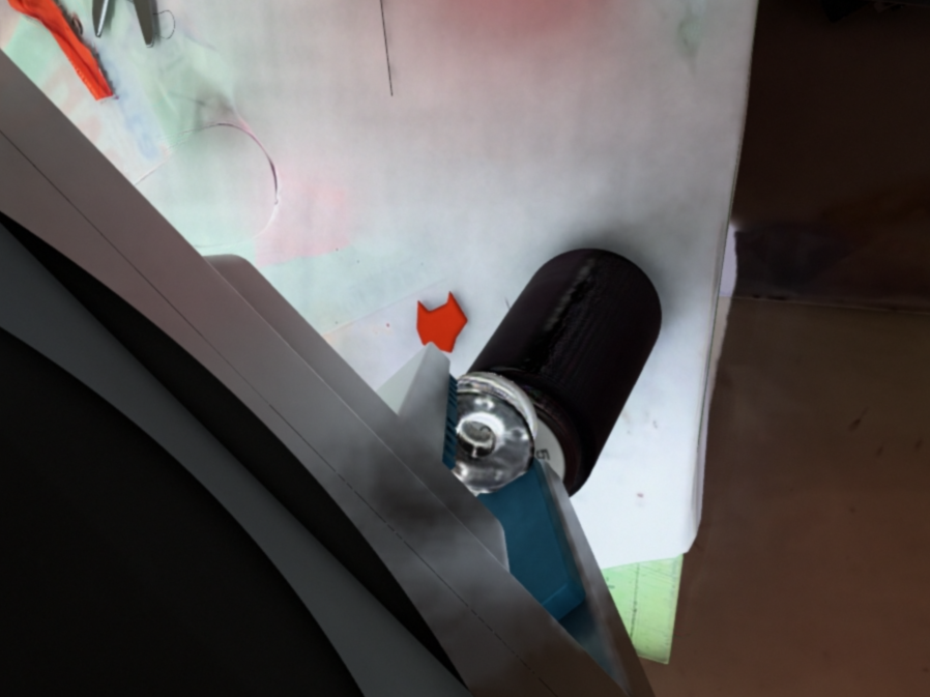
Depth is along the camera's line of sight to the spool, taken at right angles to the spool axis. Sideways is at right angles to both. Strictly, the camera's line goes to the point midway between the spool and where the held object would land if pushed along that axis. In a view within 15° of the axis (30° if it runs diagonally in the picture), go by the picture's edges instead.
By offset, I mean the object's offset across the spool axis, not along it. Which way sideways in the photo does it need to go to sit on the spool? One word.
right

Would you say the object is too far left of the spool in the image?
Yes

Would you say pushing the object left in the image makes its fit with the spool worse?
Yes

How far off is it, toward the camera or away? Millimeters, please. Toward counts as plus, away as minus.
+14 mm

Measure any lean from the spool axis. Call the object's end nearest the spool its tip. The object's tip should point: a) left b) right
b

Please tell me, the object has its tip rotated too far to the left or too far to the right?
Too far to the left.
